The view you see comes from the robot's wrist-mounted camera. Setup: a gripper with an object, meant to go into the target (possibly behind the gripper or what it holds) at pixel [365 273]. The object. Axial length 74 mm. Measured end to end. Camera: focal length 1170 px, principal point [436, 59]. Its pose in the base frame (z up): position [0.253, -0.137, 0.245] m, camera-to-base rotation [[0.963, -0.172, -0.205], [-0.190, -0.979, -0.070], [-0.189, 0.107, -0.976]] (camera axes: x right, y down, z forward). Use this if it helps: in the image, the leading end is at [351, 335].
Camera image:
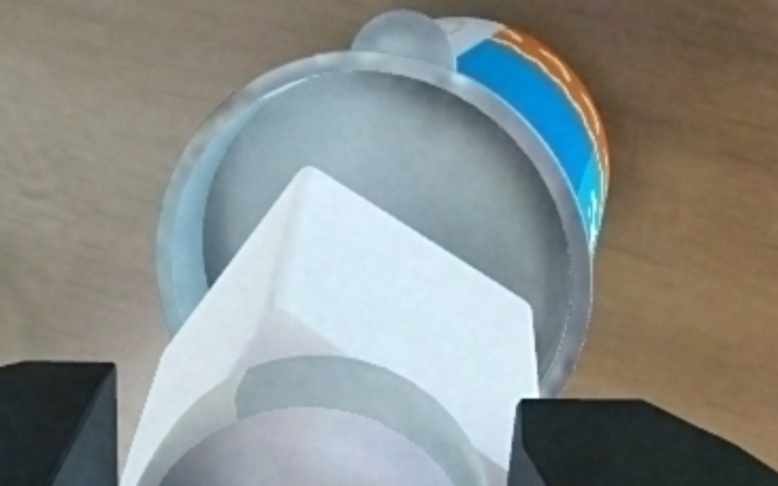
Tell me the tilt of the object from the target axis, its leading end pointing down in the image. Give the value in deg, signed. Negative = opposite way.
+5
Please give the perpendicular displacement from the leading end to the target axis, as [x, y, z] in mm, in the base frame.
[-3.6, 2.0, 0.0]
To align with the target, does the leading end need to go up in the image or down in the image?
up
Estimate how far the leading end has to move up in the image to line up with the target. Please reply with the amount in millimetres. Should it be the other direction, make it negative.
+1.3
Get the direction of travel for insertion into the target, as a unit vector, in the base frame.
[0.00, 0.00, -1.00]
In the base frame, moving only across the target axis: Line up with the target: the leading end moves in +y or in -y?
+y
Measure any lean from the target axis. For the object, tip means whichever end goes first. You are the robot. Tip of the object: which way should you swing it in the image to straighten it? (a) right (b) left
a
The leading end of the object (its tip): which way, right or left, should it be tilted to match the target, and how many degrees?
Right, 12°
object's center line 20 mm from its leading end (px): [341, 380]
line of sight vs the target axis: 22°
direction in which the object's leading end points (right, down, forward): [-0.02, -0.02, 1.00]
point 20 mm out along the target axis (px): [328, 317]
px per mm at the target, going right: 6.5
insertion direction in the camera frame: [0.19, -0.11, 0.98]
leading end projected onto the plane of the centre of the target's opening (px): [391, 283]
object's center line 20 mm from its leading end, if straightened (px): [305, 395]
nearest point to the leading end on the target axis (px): [322, 324]
